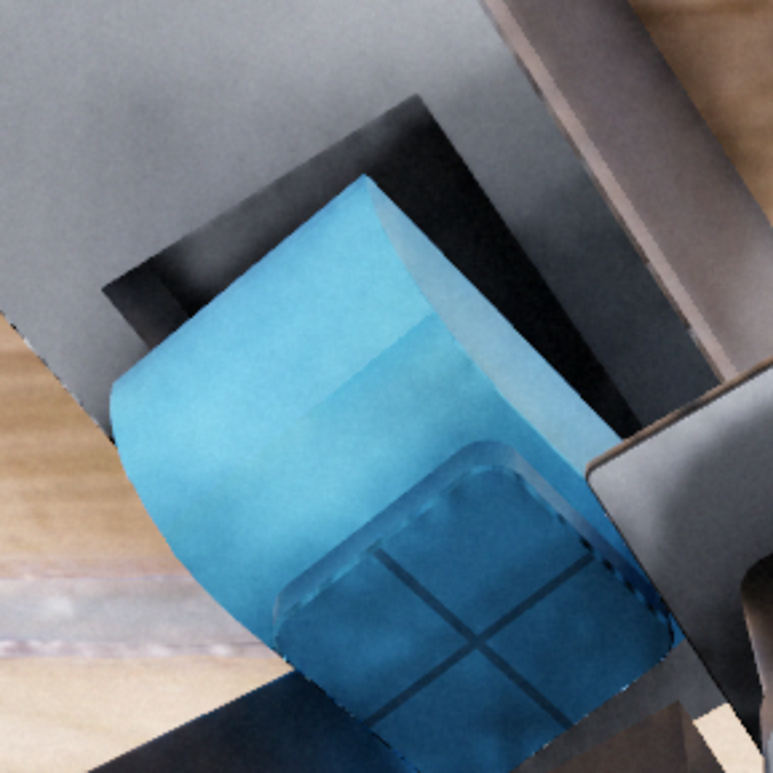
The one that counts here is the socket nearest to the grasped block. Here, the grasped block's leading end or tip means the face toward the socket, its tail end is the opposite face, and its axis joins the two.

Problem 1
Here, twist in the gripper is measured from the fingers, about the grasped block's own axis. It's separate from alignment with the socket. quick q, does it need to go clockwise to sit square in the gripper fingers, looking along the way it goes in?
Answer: yes
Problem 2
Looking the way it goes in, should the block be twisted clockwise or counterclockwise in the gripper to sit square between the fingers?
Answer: It should be twisted clockwise in the gripper.
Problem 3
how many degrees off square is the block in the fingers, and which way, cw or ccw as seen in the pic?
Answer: 8.4° ccw
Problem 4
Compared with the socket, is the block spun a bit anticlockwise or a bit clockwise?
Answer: anticlockwise
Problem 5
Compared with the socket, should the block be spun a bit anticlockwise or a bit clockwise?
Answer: clockwise
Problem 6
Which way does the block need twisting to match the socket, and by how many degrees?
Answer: Clockwise, 8.4°
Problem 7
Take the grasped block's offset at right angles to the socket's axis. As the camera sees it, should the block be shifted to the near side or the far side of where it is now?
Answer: the near side
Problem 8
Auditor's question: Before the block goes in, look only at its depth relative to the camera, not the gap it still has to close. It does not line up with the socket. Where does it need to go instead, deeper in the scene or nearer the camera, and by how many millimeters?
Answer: Nearer the camera, 3.0 mm
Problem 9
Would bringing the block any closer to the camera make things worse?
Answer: No
